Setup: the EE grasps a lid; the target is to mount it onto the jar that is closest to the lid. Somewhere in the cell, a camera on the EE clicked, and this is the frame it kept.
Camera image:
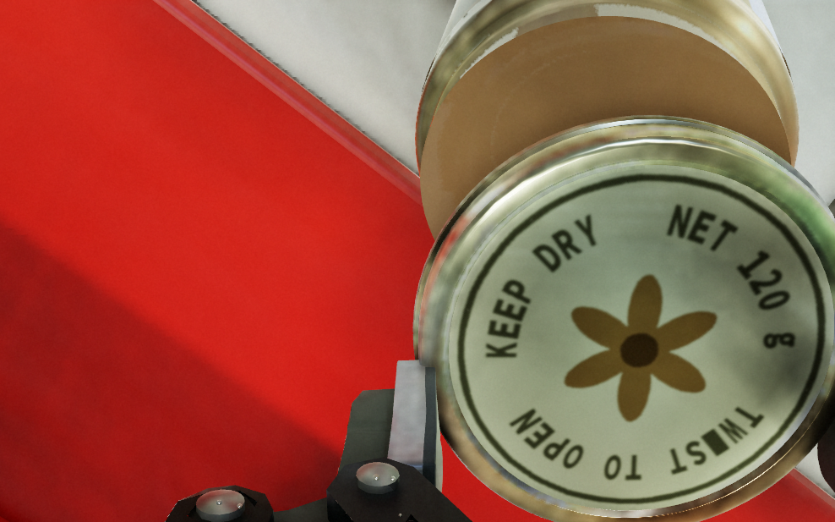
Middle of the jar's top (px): [598, 192]
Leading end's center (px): [629, 329]
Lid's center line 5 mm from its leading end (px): [635, 341]
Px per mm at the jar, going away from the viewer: 4.7
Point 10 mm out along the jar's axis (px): [597, 220]
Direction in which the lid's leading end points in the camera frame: [0.03, -0.36, 0.93]
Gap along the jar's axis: 24.3 mm
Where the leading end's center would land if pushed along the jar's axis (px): [627, 251]
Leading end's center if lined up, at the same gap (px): [596, 265]
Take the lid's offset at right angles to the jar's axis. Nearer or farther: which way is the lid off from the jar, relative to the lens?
Farther
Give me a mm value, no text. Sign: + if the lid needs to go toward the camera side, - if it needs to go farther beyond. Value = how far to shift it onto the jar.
13.1
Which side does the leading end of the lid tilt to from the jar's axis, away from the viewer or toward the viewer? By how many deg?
Away, 13°
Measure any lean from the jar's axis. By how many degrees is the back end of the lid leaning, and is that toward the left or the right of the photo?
10°, toward the right.
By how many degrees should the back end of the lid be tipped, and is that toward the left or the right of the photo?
10°, toward the left.
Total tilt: 16°
